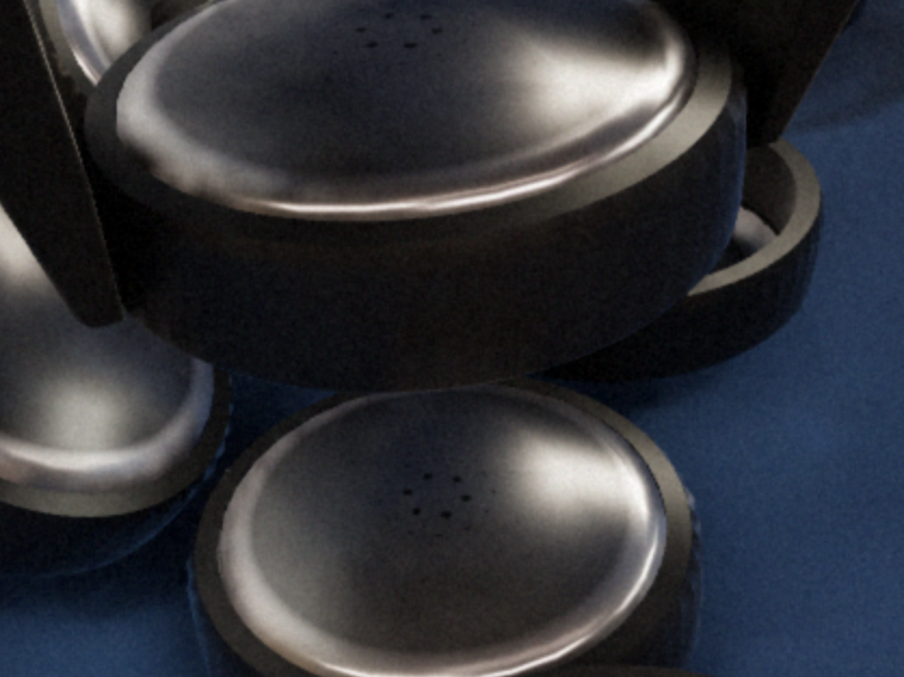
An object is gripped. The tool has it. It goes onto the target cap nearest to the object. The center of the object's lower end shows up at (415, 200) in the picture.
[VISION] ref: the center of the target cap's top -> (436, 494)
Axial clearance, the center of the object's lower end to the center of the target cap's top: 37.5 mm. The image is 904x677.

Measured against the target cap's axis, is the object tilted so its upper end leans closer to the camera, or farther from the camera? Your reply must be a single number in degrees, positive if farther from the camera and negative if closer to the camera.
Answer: -1
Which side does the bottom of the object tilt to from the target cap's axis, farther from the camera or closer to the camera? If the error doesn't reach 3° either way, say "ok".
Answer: ok
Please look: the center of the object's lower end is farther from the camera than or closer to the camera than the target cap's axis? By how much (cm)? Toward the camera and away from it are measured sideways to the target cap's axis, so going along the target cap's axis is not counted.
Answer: Closer, 0.17 cm
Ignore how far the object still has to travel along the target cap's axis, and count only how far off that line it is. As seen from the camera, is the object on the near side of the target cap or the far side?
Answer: near
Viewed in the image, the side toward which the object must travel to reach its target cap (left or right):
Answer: Left
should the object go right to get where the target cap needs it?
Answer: no
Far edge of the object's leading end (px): (400, 65)
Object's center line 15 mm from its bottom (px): (400, 45)
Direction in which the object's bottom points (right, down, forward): [0.09, 0.78, 0.61]
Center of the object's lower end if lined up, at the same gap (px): (404, 192)
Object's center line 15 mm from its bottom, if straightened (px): (399, 45)
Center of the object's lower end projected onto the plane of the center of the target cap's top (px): (445, 504)
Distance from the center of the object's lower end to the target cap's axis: 0.19 cm
